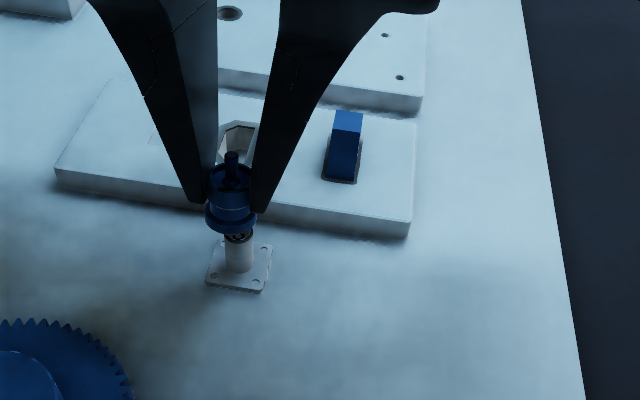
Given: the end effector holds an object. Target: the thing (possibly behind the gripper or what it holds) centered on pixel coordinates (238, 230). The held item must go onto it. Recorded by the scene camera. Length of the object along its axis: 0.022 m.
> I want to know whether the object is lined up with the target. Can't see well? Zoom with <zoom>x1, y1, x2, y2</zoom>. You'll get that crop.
<zoom>160, 130, 290, 260</zoom>
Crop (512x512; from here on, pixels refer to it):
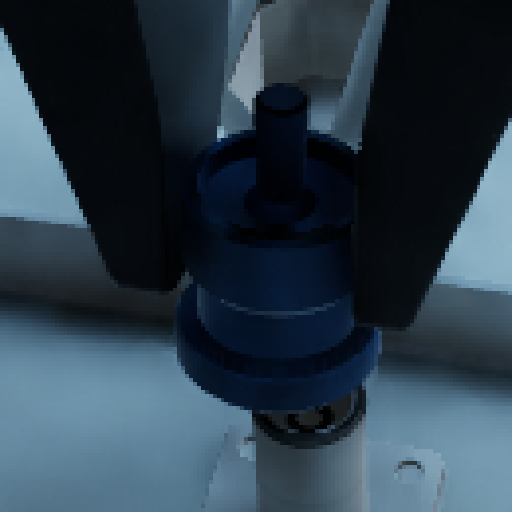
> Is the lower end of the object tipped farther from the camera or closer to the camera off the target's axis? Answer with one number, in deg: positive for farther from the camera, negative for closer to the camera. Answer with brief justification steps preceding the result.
If it were straight, the object would be seen about 41° from end-on
It's seen about 48° from end-on
Its back end leans 48 - 41 = 7° farther from the camera, so its lower end points closer to the camera
So: -7
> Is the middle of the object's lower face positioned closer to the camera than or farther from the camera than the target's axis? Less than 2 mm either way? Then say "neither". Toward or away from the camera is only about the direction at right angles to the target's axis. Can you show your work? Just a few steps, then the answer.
Lower end at [278, 347], target at [308, 397]
Gap along the axis ≈ 1.9 mm
Pushed straight on, it lands at [279, 364]
Its miss has a component of 35.1 px farther from the camera
Scale that way ≈ 10.56 px/mm
Offset = 35.1 / 10.56 = 3.3 mm
So: Farther
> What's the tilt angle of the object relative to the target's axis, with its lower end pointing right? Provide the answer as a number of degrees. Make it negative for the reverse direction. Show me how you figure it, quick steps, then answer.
Lower end at [278, 347]
20 mm back along its center line: [281, 125]
If it were straight, that would be at [267, 150]
The difference has a component of 14.5 px right
At about 15.13 px/mm, that's 14.5 / 15.13 = 1.0 mm
Its back end leans asin(1.0 / 20) = 3° that way, so its lower end points left
So: -3
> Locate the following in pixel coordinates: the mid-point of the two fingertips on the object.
[298, 277]
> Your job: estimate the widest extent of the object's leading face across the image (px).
206 px
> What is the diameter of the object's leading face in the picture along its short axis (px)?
135 px
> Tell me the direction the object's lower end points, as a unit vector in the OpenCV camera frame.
[-0.10, 0.76, 0.64]
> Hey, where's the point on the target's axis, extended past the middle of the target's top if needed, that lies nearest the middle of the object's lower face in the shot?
[307, 380]
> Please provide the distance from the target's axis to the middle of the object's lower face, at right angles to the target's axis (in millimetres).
3.9 mm
